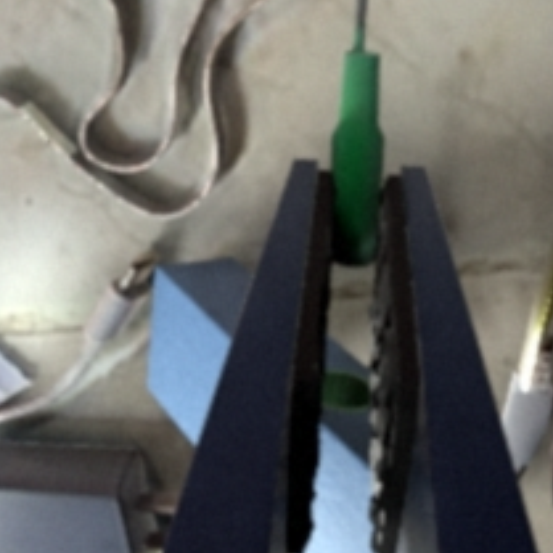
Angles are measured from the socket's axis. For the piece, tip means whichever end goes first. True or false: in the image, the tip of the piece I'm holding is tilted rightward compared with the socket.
True
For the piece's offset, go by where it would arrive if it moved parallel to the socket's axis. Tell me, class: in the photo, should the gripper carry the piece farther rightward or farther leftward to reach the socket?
It should carry it farther rightward.
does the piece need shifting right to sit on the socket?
yes
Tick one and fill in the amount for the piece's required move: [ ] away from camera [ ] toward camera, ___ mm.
Away from camera, 5.8 mm
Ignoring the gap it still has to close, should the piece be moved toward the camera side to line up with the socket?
No
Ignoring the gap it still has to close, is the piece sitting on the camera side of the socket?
Yes
